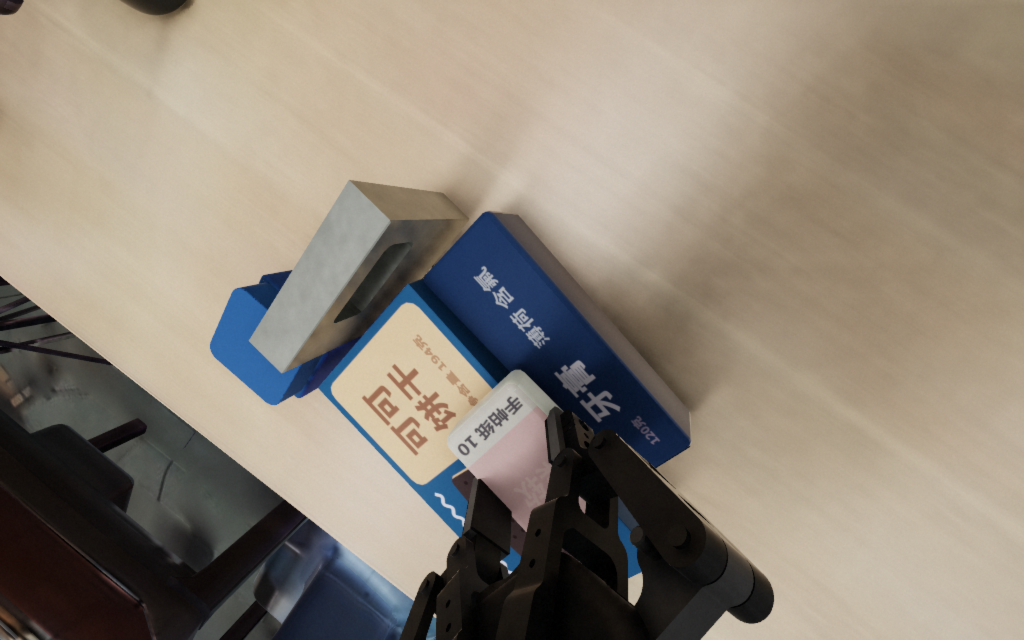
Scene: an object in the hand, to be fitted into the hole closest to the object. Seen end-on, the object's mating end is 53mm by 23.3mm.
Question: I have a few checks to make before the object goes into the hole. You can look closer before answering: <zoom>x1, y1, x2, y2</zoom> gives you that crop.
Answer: <zoom>220, 200, 600, 580</zoom>
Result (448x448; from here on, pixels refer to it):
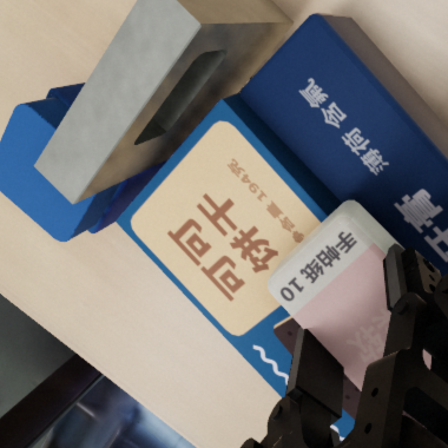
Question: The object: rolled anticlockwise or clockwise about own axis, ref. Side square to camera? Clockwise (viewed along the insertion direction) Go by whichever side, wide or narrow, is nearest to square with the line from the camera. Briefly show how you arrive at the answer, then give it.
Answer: Across its leading end, its midline runs from (270, 272) to (345, 202)
Square to the camera, that would run from (266, 280) to (345, 199)
So it's rolled about 26° anticlockwise
=> anticlockwise
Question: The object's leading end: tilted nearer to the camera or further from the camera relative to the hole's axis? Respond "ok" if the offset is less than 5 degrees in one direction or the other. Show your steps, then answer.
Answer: If it were straight, the object would be seen about 95° from end-on
It's seen about 96° from end-on
Its back end leans 96 - 95 = 1° further from the camera, so its leading end points nearer to the camera
=> ok
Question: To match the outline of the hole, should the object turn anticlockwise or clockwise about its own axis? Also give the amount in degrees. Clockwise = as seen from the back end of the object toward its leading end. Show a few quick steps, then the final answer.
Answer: Across its leading end, its midline runs from (270, 272) to (345, 202)
Matched to the hole, that would run from (273, 269) to (344, 205)
So it's rolled about 7° clockwise
=> 7 degrees anticlockwise
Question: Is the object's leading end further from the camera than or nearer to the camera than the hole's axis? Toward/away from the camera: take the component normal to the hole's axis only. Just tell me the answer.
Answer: further
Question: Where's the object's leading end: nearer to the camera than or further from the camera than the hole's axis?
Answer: further
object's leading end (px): (307, 238)
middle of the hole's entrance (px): (181, 97)
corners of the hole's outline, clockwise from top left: (199, 52), (231, 48), (166, 133), (130, 147)
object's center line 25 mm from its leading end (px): (346, 278)
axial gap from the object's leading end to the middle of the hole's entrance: 81.1 mm
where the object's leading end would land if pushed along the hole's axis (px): (176, 110)
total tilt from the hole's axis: 1 degree
